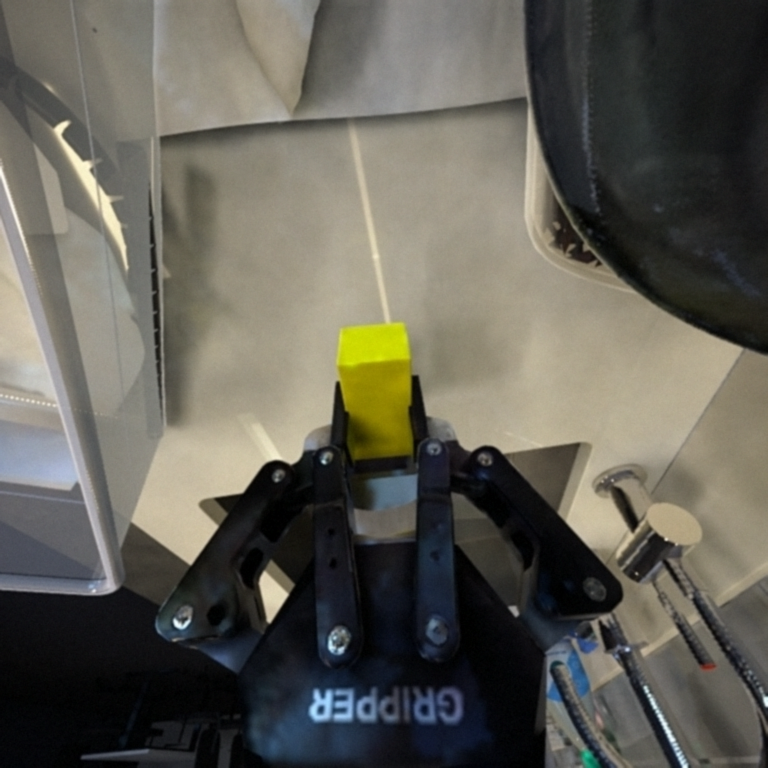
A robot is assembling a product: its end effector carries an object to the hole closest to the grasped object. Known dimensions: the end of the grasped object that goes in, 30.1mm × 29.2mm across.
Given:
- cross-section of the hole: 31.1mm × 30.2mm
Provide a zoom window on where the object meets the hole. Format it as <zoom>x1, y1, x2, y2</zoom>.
<zoom>250, 310, 450, 510</zoom>
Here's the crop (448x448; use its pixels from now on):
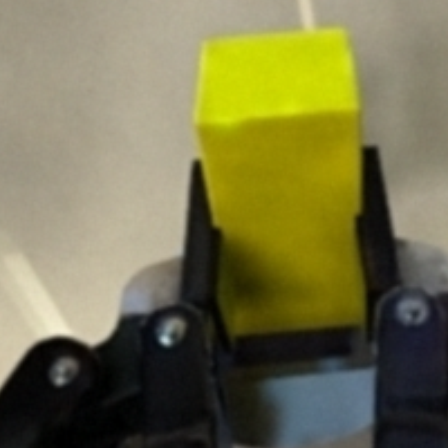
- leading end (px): (296, 283)
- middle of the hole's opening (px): (285, 308)
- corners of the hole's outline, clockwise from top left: (220, 267), (343, 255), (359, 355), (219, 369)
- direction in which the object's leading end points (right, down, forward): [0.07, 0.77, 0.64]
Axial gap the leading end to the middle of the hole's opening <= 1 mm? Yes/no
yes
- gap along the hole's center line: 0.0 mm
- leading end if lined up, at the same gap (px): (285, 308)
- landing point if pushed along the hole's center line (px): (296, 283)
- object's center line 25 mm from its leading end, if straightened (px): (288, 207)
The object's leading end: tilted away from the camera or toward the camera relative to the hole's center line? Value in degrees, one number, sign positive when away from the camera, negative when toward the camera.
0
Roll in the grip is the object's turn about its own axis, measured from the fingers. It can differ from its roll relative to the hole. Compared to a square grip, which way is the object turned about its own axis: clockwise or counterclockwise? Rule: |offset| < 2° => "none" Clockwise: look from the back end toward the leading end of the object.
none
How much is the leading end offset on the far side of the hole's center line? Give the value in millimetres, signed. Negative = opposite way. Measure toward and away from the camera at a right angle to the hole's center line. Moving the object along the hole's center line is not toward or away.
7.3
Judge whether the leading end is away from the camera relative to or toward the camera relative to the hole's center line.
away
